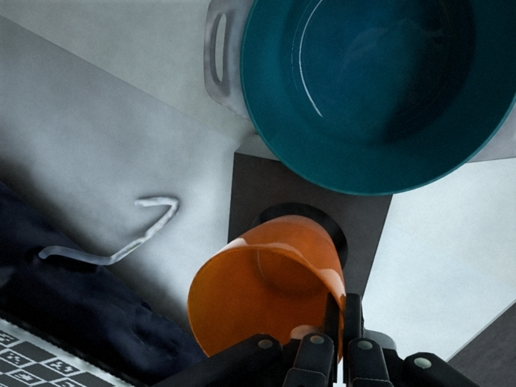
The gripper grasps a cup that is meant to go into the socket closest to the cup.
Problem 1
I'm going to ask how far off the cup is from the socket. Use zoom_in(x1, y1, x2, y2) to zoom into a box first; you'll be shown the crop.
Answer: zoom_in(170, 167, 390, 387)
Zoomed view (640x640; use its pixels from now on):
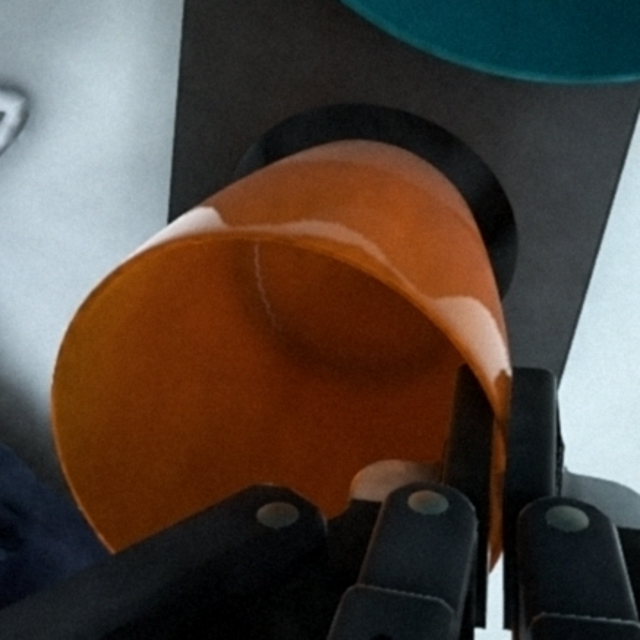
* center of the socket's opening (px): (367, 235)
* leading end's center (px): (365, 246)
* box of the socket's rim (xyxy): [227, 103, 518, 354]
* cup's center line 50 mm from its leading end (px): (311, 361)
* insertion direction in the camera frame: [0.27, -0.42, 0.87]
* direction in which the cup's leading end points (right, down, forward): [0.29, -0.28, 0.91]
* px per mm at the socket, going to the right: 4.4
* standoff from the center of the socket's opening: 4.1 mm
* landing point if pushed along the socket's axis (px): (369, 236)

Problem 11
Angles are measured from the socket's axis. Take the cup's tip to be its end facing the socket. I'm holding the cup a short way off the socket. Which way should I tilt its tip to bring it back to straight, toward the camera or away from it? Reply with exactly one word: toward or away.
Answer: toward

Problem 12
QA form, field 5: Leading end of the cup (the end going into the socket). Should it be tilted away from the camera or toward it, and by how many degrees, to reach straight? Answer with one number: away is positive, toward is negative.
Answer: -7°

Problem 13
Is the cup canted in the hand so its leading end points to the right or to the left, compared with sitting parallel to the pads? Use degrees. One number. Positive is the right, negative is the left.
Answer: 3
